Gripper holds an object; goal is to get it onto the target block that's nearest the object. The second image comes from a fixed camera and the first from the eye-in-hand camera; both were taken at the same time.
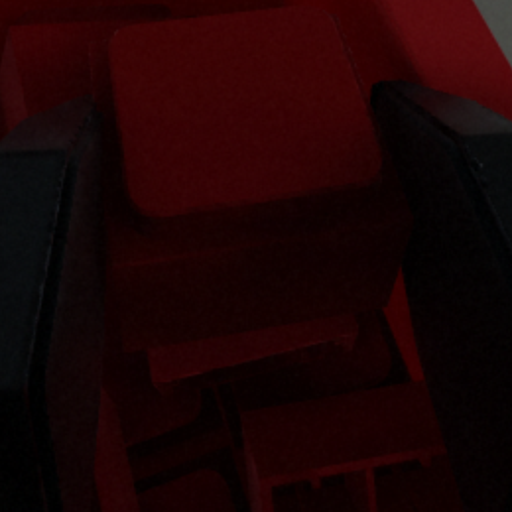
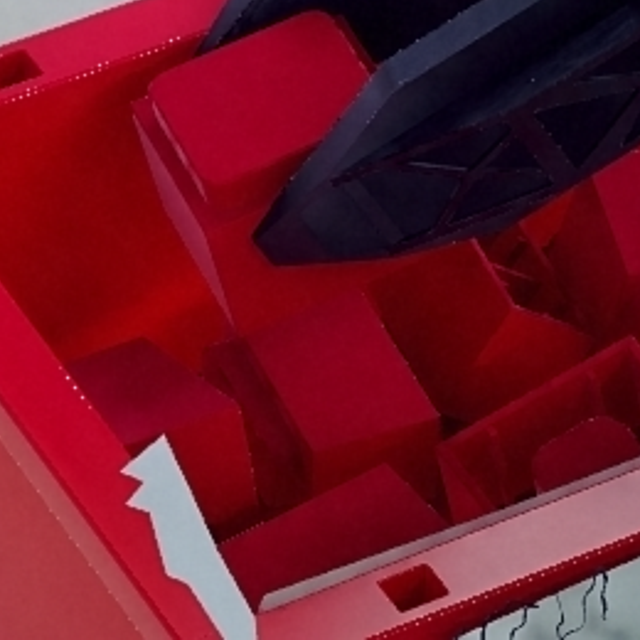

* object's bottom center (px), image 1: [235, 216]
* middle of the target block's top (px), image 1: [242, 294]
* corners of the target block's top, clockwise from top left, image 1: [129, 258], [325, 210], [360, 331], [151, 385]
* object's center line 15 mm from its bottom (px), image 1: [237, 144]
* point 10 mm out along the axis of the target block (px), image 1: [239, 276]
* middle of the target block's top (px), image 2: [331, 360]
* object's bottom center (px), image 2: [307, 226]
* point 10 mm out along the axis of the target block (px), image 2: [332, 306]
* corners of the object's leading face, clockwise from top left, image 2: [162, 207], [372, 117], [455, 245], [239, 339]
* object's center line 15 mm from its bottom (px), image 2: [280, 142]
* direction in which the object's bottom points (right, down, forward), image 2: [0.24, 0.74, 0.63]
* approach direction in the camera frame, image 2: [-0.01, 0.75, 0.67]
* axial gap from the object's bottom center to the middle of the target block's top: 24.9 mm
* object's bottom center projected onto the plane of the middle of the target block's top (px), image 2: [304, 362]
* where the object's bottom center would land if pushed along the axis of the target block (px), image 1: [243, 269]
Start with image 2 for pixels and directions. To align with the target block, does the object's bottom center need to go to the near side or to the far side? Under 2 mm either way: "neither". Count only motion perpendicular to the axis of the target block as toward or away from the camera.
neither
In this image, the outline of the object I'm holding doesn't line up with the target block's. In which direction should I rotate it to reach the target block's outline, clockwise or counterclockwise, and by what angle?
Counterclockwise, 2°.
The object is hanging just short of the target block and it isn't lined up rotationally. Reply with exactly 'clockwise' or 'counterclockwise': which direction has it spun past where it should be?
clockwise
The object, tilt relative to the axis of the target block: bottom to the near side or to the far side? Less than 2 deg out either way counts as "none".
none
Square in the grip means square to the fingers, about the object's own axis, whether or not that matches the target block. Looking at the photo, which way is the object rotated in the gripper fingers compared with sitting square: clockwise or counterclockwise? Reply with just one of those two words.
counterclockwise
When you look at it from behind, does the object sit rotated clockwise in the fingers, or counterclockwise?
counterclockwise
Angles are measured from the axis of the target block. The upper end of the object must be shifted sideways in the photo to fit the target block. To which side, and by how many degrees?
Right, 14°
